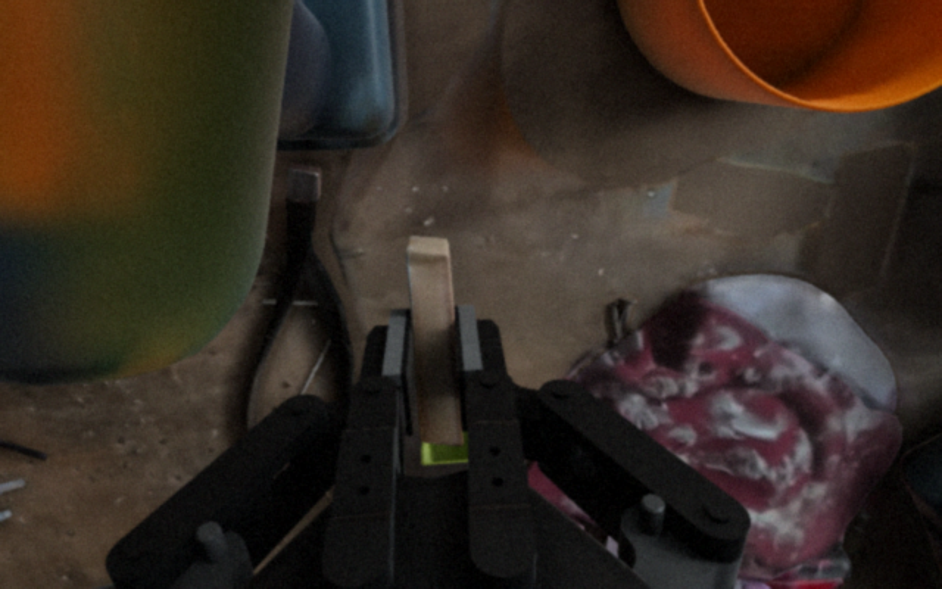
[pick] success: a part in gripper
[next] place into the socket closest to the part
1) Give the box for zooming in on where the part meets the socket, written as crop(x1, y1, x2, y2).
crop(180, 109, 660, 589)
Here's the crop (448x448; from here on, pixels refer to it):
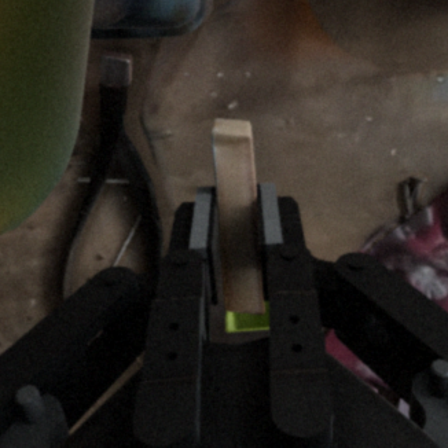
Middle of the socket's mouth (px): (252, 311)
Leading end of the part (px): (245, 302)
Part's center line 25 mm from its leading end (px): (242, 240)
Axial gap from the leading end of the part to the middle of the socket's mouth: 16 mm
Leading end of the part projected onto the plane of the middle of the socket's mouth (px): (252, 339)

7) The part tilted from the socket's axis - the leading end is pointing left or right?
Left

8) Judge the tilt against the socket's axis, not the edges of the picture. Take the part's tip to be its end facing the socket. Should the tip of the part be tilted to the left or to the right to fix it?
The tip should be tilted to the right.

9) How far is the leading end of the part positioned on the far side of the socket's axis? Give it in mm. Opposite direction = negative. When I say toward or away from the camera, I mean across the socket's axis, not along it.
-20

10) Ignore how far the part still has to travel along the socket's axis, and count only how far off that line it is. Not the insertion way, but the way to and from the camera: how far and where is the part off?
20 mm too close to the camera
